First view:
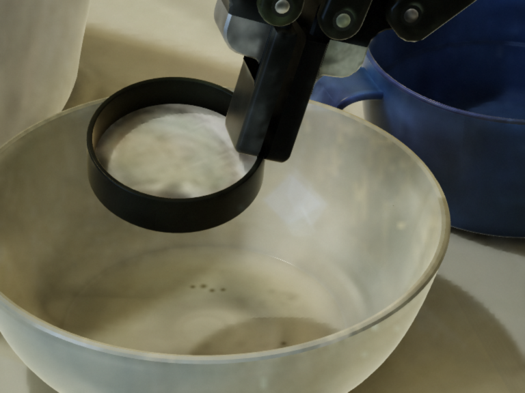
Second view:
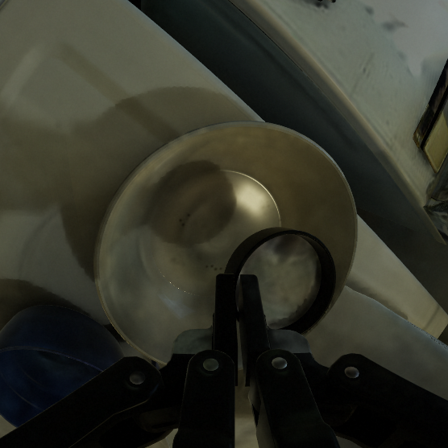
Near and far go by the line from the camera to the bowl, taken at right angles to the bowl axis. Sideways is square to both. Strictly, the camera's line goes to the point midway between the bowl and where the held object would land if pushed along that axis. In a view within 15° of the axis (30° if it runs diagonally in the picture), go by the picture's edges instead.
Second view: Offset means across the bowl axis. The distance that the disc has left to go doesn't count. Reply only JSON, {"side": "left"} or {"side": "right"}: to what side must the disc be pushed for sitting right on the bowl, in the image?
{"side": "left"}
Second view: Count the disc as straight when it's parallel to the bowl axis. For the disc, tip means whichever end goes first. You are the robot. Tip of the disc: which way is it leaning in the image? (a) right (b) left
b
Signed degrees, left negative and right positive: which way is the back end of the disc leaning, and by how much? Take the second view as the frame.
+7.8°
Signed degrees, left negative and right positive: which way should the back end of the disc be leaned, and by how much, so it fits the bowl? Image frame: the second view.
-7.8°
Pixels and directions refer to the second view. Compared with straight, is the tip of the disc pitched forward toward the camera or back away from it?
The tip is pitched back away from the camera.
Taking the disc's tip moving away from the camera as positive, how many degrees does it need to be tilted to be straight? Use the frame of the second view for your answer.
-10.4°
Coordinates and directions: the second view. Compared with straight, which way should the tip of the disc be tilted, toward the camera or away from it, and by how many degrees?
Toward the camera, 10.4°
